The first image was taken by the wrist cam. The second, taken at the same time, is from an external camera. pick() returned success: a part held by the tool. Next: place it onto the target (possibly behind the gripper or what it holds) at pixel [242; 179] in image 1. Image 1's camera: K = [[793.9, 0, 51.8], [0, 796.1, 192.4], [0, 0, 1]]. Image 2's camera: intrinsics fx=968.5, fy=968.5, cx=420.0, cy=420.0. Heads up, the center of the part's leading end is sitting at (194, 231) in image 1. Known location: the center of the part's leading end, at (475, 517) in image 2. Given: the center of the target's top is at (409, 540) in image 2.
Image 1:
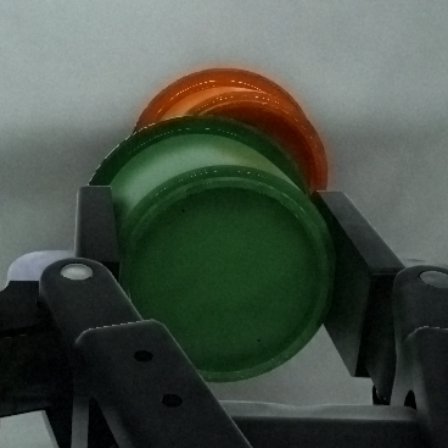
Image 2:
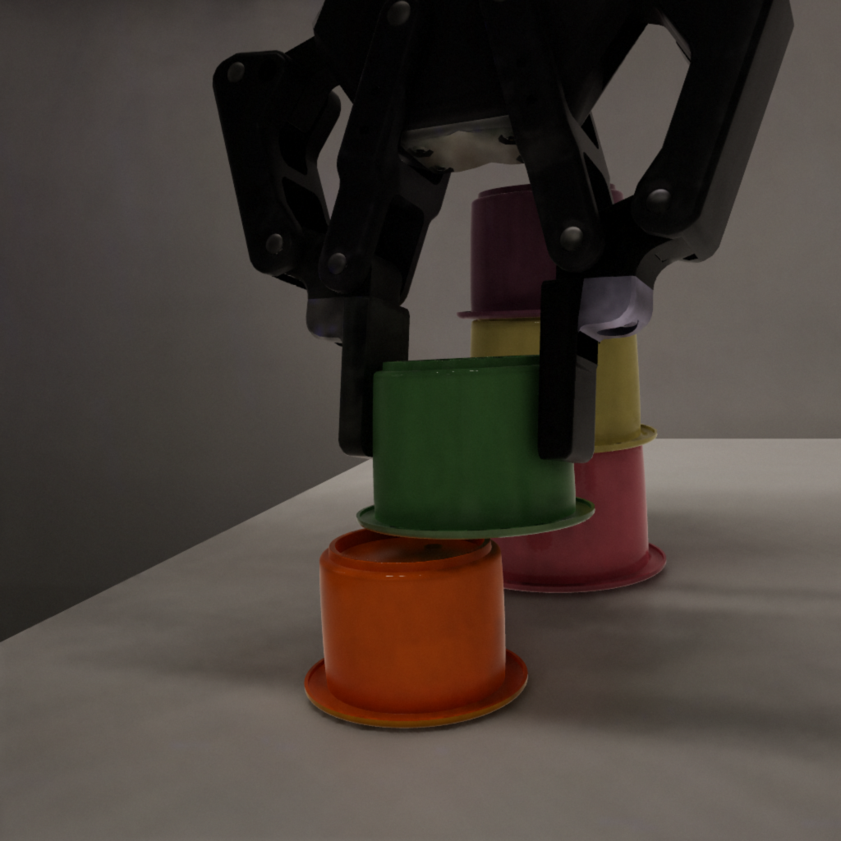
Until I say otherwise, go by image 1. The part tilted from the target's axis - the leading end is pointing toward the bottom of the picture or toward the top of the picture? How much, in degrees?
3° up
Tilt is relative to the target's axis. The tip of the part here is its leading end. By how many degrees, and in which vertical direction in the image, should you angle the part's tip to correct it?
3° down
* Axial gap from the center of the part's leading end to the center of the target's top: 3.3 mm
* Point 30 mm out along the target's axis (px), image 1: (271, 201)
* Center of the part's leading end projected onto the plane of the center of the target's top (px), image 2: (475, 531)
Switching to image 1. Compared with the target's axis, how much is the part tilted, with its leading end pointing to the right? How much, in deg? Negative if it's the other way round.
-1
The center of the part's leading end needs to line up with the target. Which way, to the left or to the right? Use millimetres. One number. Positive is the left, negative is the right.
-11.3
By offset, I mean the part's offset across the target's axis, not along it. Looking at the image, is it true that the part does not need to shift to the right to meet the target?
No
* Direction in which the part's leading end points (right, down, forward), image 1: [0.02, -0.21, 0.98]
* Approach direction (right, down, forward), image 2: [0.05, 0.99, 0.12]
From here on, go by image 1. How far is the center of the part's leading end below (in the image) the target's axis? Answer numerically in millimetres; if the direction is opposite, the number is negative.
11.8
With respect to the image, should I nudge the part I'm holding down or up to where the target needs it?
up
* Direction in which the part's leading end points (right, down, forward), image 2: [0.05, 1.00, 0.07]
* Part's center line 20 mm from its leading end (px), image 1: (209, 256)
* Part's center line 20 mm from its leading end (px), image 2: (471, 431)
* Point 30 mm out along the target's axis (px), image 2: (403, 409)
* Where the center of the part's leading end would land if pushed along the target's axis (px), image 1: (192, 228)
